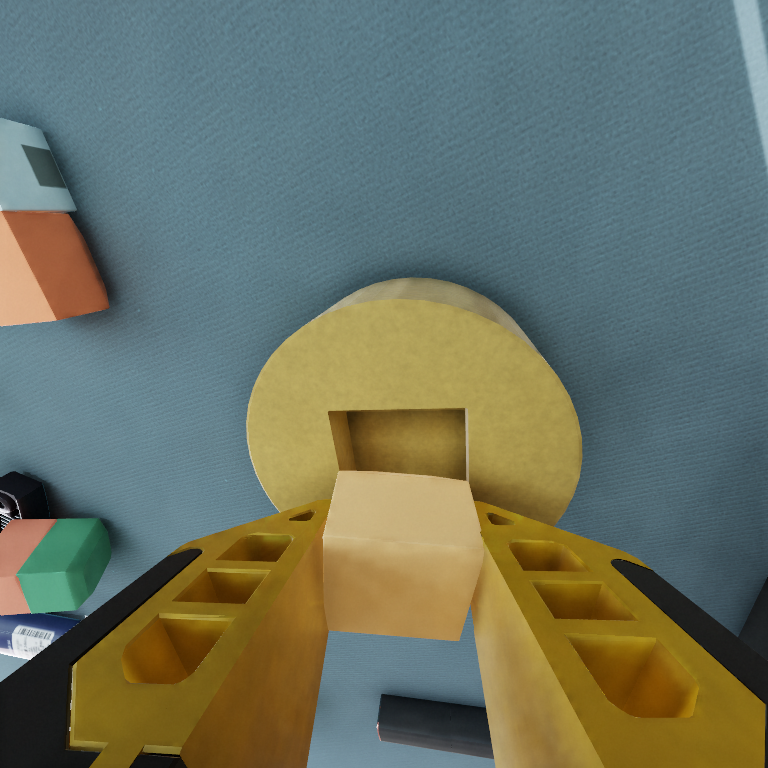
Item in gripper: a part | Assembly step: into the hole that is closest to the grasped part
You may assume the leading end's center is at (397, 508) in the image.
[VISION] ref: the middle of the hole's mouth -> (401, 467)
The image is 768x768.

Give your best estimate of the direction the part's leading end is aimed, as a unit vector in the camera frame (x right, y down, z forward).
[0.04, -0.44, 0.90]
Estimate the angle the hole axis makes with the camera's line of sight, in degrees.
38.8 degrees
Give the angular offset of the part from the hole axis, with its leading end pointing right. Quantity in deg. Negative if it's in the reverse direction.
-7.1
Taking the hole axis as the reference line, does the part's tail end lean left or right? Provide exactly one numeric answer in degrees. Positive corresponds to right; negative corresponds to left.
7.1
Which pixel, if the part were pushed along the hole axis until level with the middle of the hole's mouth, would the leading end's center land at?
(400, 494)
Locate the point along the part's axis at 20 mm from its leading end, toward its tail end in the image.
(397, 576)
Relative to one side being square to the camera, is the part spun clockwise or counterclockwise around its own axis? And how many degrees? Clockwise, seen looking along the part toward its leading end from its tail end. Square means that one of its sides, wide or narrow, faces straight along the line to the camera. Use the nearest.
Clockwise, 5.0 degrees
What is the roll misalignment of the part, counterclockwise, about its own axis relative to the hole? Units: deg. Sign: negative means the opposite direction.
-10.6
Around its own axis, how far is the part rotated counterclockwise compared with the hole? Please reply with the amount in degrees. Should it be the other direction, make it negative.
-10.6
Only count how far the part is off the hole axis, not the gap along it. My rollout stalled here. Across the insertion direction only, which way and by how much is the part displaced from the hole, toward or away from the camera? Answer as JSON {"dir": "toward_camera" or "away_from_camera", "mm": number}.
{"dir": "away_from_camera", "mm": 10.0}
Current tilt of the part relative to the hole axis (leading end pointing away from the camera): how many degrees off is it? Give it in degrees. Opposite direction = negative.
-0.8
